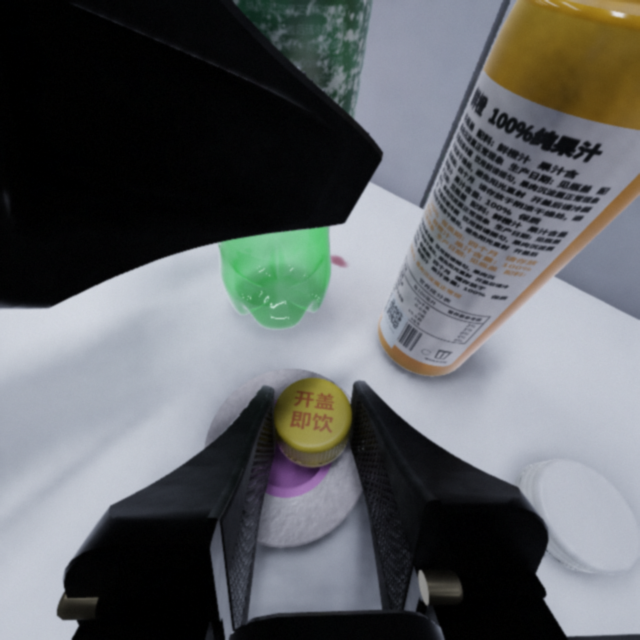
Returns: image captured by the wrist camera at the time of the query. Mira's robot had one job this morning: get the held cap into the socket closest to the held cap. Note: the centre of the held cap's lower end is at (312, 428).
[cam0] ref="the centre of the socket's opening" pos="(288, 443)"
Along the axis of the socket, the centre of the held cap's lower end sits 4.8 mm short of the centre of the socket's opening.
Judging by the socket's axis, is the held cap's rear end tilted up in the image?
Yes
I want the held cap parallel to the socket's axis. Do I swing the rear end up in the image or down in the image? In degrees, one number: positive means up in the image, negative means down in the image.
-7
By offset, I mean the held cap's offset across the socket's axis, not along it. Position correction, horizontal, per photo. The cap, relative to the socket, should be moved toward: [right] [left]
Left
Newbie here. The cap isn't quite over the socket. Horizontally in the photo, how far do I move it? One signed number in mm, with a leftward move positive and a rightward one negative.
+10 mm
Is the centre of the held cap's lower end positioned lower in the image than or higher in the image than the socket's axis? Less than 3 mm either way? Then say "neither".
Higher
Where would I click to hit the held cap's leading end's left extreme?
(275, 427)
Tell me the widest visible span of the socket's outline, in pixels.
84 px
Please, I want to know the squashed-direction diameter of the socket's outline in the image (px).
78 px
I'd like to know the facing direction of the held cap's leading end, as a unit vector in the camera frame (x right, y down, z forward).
[-0.04, 0.67, 0.74]
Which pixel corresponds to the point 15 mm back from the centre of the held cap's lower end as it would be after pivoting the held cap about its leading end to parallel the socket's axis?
(314, 417)
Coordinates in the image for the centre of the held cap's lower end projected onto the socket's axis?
(288, 440)
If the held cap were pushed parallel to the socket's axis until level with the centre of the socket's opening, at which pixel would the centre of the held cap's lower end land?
(311, 431)
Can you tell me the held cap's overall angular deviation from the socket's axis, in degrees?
7°
